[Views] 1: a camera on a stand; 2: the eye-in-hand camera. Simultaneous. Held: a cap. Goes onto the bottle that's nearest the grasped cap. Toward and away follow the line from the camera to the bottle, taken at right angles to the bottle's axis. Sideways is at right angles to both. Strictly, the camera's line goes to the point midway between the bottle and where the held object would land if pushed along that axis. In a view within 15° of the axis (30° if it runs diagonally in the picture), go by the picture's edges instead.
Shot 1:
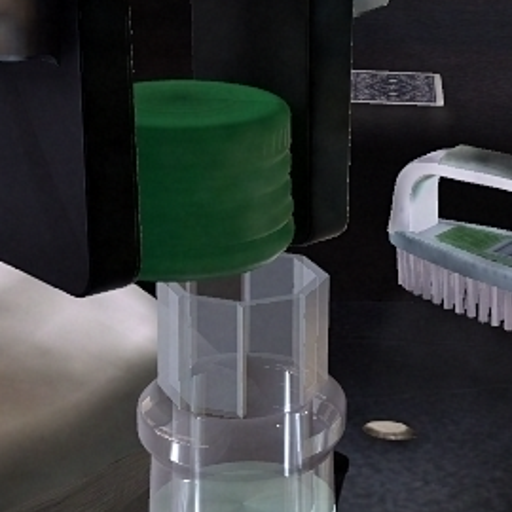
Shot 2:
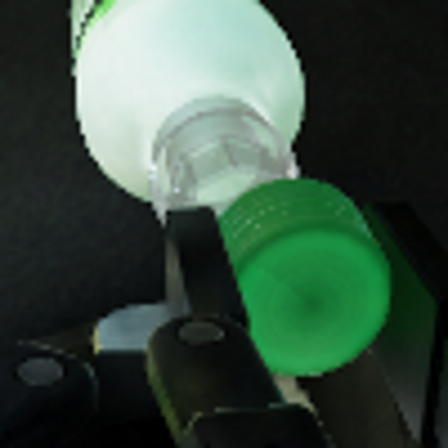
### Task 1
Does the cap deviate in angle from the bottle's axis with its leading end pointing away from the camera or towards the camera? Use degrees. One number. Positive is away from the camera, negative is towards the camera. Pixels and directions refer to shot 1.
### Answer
0

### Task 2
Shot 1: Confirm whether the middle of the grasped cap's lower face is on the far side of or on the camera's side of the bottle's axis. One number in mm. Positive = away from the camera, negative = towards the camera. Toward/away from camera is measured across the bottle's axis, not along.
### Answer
-1.8

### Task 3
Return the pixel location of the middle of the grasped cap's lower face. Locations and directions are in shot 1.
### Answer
(183, 249)

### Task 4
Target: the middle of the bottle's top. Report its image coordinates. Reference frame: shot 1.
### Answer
(243, 275)

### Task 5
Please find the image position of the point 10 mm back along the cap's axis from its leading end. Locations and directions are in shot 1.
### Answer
(181, 168)

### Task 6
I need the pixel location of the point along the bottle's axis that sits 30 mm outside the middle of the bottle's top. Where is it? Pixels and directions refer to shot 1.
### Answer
(243, 31)

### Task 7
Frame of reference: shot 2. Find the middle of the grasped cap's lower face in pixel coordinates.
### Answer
(285, 249)

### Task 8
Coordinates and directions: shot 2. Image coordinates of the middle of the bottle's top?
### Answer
(240, 224)

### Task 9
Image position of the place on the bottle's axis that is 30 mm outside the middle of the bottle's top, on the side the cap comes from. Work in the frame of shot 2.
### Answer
(274, 314)

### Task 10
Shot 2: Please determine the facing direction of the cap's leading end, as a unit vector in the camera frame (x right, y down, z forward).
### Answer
[-0.04, -0.33, 0.94]

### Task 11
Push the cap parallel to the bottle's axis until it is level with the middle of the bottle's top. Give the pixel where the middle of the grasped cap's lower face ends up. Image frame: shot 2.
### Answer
(280, 239)

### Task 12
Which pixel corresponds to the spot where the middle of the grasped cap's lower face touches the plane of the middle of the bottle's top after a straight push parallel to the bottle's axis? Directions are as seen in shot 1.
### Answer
(184, 281)

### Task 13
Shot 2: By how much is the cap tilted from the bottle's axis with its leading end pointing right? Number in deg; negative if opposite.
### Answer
0

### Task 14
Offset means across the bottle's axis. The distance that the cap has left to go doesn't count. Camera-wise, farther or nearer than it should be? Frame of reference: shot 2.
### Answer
Farther
